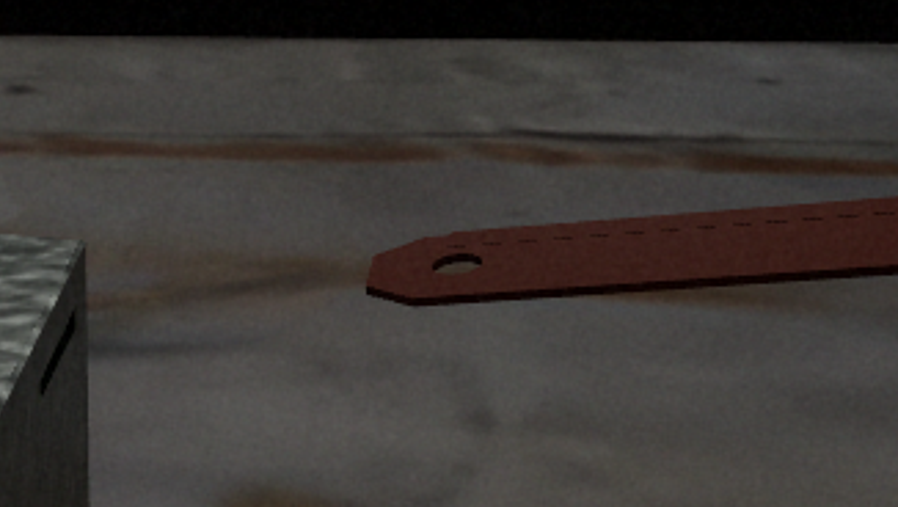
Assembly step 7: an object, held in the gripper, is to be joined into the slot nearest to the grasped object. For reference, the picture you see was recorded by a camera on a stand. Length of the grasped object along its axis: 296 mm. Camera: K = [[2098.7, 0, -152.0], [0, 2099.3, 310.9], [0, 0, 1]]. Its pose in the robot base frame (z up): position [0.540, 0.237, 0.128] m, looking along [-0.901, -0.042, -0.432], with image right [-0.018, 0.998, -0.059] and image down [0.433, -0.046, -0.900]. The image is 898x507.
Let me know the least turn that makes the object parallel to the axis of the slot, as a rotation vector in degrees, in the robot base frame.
[-10, 3, 1]
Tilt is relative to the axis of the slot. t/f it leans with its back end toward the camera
true
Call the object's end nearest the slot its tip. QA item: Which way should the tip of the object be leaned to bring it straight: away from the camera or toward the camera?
The tip should be leaned 6° toward the camera.
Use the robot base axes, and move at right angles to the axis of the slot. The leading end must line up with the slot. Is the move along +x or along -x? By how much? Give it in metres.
+x, 0.006 m
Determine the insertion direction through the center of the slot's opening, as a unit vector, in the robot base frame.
[-0.29, -0.96, 0.00]
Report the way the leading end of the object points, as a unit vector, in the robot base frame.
[-0.30, -0.94, -0.17]
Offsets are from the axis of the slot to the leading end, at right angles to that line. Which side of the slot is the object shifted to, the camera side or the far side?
The far side, 3 mm.
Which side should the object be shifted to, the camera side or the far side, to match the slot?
The camera side, 3 mm.
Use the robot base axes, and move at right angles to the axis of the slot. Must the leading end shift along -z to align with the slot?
Yes
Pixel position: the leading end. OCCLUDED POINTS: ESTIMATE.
(370, 274)
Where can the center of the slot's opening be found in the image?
(58, 353)
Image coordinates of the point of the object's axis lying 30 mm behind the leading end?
(764, 245)
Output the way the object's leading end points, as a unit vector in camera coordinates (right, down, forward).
[-0.92, 0.07, 0.39]
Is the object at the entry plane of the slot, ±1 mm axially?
No
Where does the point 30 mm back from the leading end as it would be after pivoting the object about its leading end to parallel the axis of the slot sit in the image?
(762, 303)
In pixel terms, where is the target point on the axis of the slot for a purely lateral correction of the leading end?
(359, 380)
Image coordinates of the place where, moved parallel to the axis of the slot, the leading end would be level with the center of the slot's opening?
(73, 252)
